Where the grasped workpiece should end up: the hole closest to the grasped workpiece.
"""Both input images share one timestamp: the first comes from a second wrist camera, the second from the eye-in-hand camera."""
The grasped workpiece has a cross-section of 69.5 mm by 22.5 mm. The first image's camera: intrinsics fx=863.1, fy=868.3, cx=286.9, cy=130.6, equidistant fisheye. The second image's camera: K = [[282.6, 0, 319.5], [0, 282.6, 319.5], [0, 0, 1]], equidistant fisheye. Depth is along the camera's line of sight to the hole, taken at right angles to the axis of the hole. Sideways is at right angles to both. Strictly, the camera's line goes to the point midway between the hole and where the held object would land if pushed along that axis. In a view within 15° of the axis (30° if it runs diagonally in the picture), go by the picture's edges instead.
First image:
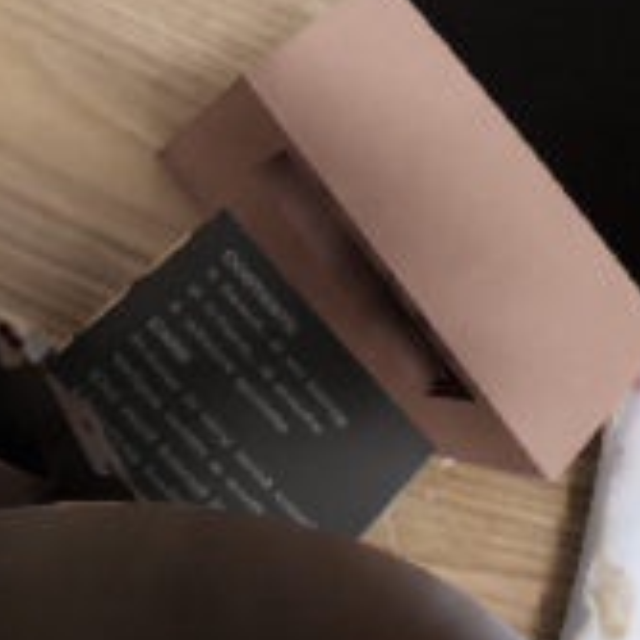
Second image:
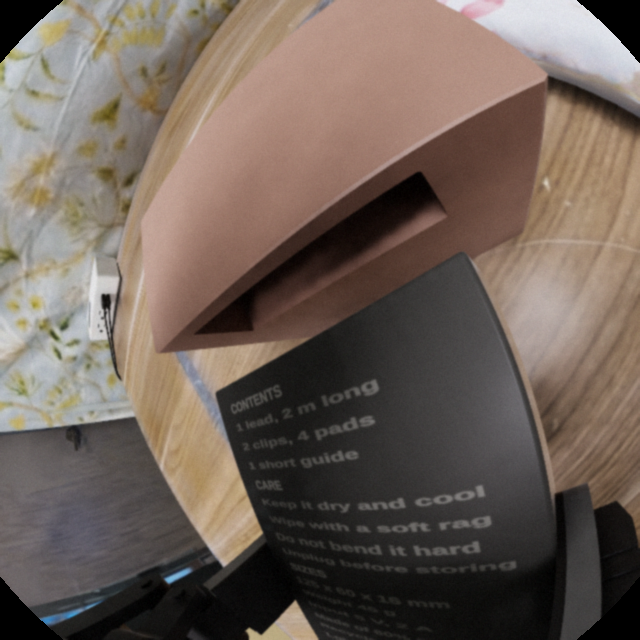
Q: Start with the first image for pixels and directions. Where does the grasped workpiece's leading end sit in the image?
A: [314, 337]

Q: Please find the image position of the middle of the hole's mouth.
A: [361, 284]

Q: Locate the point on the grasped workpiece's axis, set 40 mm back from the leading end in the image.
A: [184, 466]

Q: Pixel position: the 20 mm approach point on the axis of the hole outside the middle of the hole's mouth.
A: [298, 341]

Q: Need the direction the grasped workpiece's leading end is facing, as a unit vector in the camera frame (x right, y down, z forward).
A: [0.67, -0.58, 0.46]

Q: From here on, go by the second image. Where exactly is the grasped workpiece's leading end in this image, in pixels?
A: [328, 344]

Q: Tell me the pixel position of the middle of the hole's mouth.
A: [304, 278]

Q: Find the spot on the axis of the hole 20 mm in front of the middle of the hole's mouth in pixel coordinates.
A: [333, 357]

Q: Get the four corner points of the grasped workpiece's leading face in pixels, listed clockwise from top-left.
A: [213, 391], [463, 247], [484, 274], [274, 381]

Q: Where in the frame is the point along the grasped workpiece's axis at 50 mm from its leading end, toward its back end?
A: [398, 545]

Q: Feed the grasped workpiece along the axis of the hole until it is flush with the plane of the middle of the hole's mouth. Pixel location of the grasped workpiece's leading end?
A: [303, 275]

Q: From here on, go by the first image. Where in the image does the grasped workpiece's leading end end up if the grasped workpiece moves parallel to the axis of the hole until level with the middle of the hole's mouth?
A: [368, 287]

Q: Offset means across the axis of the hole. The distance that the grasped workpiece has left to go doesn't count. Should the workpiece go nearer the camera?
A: No

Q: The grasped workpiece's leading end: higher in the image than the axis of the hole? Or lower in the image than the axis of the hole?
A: lower

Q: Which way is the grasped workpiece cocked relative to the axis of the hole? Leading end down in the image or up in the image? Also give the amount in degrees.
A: up, 3°

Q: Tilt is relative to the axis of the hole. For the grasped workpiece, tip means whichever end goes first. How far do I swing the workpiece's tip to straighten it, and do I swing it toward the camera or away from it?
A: 3°, toward the camera

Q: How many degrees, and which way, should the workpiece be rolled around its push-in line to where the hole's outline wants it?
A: 3° clockwise.

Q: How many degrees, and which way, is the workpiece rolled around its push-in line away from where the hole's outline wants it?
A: 3° counterclockwise.

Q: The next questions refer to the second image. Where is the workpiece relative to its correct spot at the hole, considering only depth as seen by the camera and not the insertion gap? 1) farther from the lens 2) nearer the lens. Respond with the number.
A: 2

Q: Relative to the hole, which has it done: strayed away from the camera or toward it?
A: toward

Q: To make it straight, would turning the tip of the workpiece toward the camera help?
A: Yes
